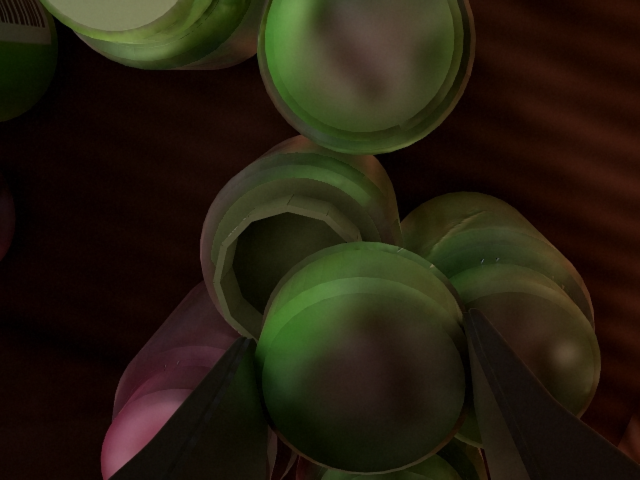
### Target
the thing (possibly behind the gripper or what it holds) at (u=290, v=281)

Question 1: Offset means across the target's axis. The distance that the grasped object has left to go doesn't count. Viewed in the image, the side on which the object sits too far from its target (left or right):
Right

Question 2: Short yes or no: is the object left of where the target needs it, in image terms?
No

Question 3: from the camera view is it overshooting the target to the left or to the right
to the right

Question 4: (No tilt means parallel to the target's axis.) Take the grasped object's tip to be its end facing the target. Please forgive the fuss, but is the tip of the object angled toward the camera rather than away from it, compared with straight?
Yes

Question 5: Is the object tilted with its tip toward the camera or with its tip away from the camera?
It's tilted 6° with its tip toward the camera.

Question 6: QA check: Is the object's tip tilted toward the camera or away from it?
The tip is tilted 6° toward the camera.

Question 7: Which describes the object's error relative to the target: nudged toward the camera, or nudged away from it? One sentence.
It's nudged away from the camera.
